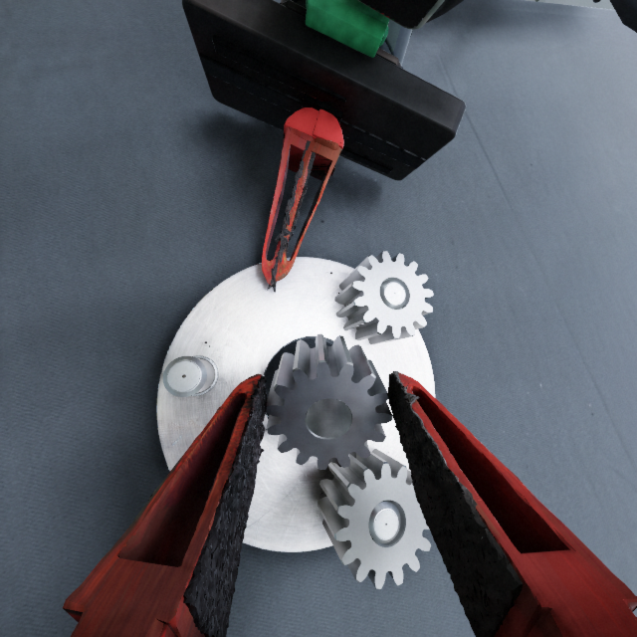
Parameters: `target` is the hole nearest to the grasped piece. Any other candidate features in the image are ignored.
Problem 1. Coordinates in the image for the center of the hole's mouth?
(314, 388)
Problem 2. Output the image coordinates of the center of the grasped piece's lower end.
(325, 380)
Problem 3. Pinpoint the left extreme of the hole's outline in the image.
(261, 388)
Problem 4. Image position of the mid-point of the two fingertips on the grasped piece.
(326, 390)
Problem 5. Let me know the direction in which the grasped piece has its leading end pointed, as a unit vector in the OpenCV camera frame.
[-0.03, -0.28, 0.96]
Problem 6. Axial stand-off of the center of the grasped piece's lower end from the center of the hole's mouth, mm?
Unclear when looking along the axis: roughly 9 to 24 mm. A look from the side would settle it.
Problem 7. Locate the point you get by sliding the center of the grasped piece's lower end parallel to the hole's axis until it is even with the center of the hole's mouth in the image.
(314, 379)
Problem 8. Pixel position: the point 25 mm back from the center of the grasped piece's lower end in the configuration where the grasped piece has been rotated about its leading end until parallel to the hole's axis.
(345, 382)
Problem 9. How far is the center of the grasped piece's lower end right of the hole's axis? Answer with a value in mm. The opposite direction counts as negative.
-0.4
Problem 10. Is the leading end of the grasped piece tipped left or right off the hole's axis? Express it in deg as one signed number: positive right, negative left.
11.5
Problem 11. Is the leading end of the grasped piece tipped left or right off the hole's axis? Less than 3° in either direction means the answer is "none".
Right
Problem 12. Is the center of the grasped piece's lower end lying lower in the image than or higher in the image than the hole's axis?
Higher
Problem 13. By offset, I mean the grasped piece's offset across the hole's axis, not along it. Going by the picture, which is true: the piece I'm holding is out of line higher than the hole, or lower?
higher
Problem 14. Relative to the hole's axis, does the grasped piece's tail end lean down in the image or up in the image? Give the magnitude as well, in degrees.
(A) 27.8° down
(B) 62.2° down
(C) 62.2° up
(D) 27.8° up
A
